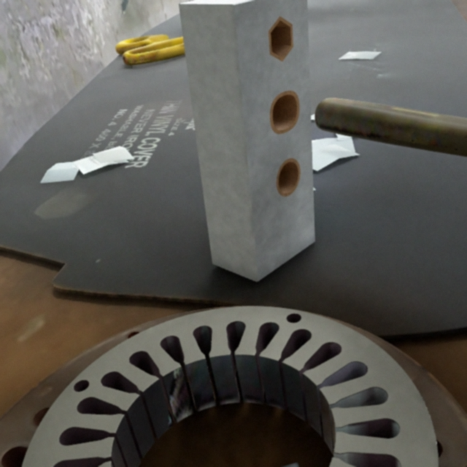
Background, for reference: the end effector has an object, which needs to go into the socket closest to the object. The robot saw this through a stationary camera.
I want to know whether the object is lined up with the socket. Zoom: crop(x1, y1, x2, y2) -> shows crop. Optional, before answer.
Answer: crop(240, 0, 450, 210)
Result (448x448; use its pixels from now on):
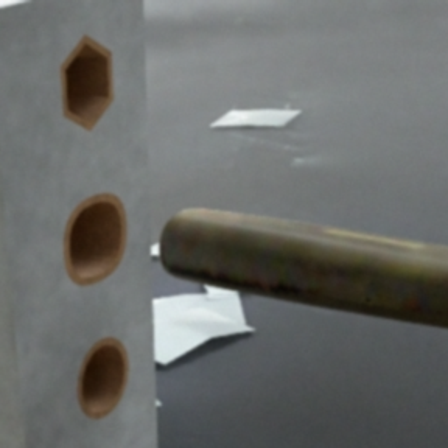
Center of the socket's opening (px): [96, 239]
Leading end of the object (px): [172, 241]
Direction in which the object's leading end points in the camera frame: [-0.74, -0.27, 0.62]
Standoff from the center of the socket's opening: 11.2 mm
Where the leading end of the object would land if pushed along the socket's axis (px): [117, 232]
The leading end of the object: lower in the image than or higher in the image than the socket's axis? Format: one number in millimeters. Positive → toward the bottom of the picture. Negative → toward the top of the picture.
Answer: -1.6
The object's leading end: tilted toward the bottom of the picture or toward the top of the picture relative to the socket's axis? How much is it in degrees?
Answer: Up, 1 deg
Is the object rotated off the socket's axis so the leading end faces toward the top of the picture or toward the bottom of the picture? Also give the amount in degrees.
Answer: Up, 1 deg
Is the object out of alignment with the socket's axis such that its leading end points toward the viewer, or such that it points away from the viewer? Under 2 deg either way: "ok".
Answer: ok
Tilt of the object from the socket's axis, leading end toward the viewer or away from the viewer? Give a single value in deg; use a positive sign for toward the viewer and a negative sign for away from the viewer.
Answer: 1
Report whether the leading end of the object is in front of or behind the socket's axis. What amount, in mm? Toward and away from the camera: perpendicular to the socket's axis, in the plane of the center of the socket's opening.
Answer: Behind, 5.7 mm
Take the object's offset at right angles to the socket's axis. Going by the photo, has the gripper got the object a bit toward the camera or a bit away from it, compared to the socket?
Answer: A bit away from the camera, 5.7 mm.
